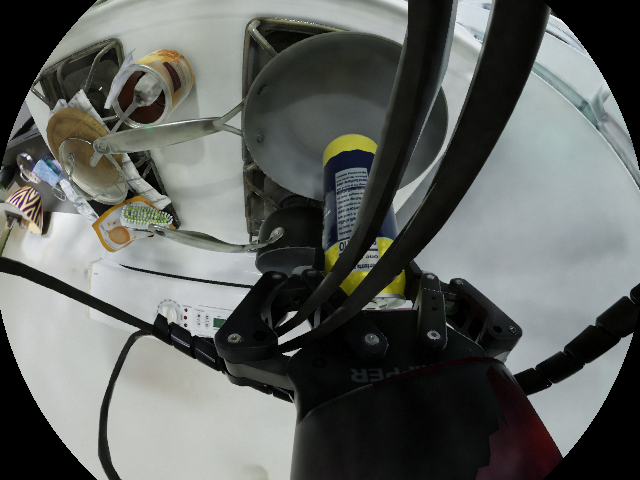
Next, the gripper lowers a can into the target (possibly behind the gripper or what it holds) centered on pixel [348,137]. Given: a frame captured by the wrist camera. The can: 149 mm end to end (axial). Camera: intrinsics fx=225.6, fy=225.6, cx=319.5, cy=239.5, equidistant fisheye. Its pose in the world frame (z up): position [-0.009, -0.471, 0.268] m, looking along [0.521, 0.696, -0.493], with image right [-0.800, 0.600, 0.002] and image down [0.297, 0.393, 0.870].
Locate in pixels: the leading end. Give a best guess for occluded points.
[351, 152]

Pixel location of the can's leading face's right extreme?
[375, 149]

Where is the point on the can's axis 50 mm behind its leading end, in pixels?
[356, 189]

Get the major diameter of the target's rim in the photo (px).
201 px

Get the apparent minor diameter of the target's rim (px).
166 px

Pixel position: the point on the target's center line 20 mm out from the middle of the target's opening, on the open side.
[351, 149]

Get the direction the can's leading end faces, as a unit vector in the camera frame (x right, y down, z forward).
[0.01, -0.88, 0.47]

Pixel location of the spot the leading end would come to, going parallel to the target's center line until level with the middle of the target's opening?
[350, 148]

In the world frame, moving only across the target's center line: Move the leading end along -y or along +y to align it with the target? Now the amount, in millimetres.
-y, 13.5 mm

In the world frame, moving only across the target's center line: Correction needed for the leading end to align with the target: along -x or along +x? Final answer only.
-x

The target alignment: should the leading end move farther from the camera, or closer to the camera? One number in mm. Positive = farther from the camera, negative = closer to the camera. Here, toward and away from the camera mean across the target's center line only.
-14.8

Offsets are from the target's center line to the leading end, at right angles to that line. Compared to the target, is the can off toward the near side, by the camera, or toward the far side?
Toward the far side, 14.8 mm.

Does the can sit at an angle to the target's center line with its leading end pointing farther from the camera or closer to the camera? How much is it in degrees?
Closer, 1°

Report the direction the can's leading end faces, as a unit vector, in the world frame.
[-0.02, -0.01, -1.00]

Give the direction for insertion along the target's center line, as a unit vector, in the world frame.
[0.00, 0.00, -1.00]

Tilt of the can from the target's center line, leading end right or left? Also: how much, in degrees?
Right, 1°
